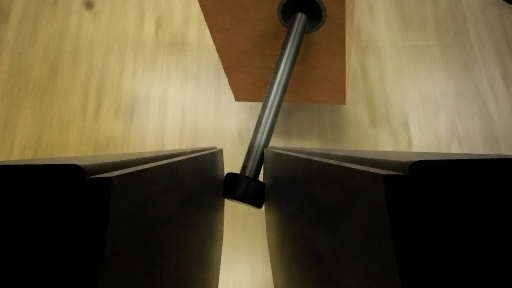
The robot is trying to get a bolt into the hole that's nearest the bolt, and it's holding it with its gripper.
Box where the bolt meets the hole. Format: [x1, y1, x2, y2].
[210, 0, 380, 170]
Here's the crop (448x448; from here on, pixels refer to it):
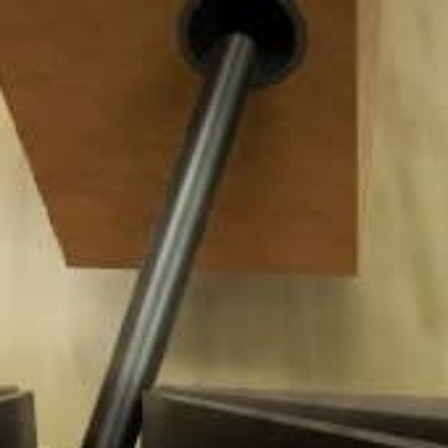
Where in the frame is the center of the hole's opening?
x=241, y=37
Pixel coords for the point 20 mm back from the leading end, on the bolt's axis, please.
x=176, y=237
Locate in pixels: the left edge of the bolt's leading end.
x=217, y=36
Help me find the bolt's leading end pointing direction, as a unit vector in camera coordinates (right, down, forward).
[0.30, -0.93, 0.22]
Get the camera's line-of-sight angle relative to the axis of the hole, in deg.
37°
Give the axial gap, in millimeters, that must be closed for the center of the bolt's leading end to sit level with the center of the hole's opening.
1 mm
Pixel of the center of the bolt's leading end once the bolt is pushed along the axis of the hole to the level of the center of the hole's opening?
x=241, y=35
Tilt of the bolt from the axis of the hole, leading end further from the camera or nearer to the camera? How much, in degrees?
nearer, 19°
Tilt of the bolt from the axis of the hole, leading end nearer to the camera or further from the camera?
nearer
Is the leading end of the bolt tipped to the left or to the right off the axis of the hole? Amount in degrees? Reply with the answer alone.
right, 4°
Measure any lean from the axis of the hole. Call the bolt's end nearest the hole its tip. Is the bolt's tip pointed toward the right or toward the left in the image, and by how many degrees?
Toward the right, 4°
